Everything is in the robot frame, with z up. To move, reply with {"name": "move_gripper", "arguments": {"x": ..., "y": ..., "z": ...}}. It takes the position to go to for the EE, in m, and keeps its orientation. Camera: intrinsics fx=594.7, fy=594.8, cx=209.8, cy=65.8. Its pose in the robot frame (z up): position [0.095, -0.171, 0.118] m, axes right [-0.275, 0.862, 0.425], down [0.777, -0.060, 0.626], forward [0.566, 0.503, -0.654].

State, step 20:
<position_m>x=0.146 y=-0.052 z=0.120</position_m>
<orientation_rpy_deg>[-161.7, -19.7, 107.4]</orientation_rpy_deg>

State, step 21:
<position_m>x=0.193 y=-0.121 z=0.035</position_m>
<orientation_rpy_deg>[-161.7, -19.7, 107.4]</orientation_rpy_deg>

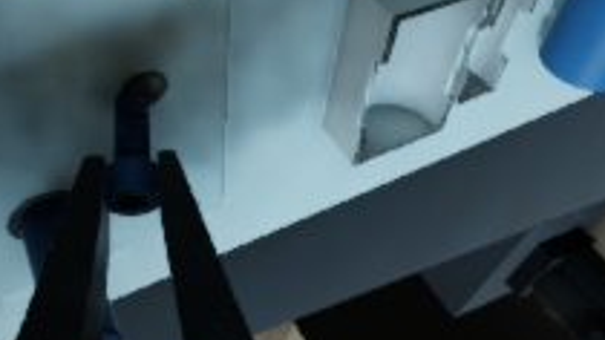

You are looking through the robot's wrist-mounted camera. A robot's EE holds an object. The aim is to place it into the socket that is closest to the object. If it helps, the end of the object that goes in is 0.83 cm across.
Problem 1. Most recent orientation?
[-161.7, -19.7, 107.4]
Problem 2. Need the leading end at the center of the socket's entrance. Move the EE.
{"name": "move_gripper", "arguments": {"x": 0.194, "y": -0.116, "z": 0.032}}
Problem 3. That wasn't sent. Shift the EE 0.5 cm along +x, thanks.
{"name": "move_gripper", "arguments": {"x": 0.198, "y": -0.121, "z": 0.035}}
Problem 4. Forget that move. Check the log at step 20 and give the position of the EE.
x=0.146 y=-0.052 z=0.120
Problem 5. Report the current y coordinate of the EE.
-0.121 m
